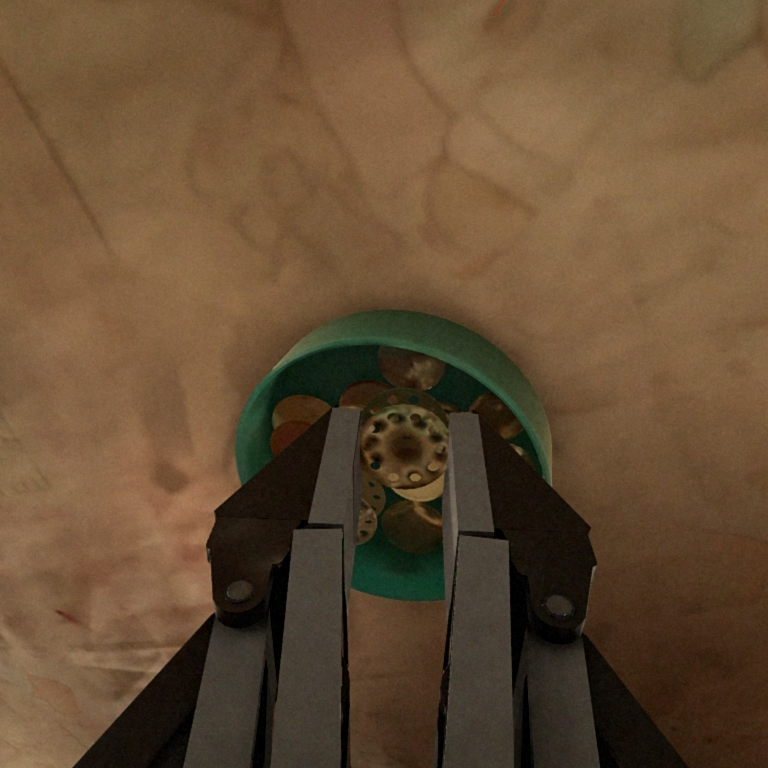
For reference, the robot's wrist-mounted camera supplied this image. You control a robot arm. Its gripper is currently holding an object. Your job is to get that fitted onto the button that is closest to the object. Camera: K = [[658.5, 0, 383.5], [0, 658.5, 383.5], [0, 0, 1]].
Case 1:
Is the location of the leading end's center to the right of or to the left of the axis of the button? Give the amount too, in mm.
Right, 4.3 mm
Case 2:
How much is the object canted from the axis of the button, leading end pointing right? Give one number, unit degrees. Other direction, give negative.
-8
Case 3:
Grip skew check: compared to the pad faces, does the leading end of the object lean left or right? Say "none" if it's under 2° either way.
none
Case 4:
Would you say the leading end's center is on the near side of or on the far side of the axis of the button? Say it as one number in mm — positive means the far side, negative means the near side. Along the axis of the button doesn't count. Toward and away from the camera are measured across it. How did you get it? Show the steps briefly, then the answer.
Leading end at (403, 427), button at (410, 363)
Gap along the axis ≈ 23.4 mm
Pushed straight on, it lands at (422, 378)
Its miss has a component of 8.7 px to the far side
Scale that way ≈ 3.32 px/mm
Offset = 8.7 / 3.32 = 2.6 mm
Answer: 2.6
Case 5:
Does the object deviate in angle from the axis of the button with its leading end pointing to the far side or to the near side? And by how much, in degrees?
Far side, 12°
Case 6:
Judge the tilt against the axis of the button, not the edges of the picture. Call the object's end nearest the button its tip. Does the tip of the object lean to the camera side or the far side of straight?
It leans to the far side, by 12°.
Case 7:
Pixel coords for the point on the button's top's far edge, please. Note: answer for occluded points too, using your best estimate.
(399, 390)
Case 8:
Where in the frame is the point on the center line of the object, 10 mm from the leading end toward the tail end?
(402, 447)
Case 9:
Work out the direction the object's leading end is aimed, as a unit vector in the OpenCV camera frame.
[0.04, -0.37, 0.93]
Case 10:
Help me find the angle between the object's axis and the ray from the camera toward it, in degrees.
25°
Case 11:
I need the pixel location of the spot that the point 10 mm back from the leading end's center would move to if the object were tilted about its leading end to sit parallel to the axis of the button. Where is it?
(393, 453)
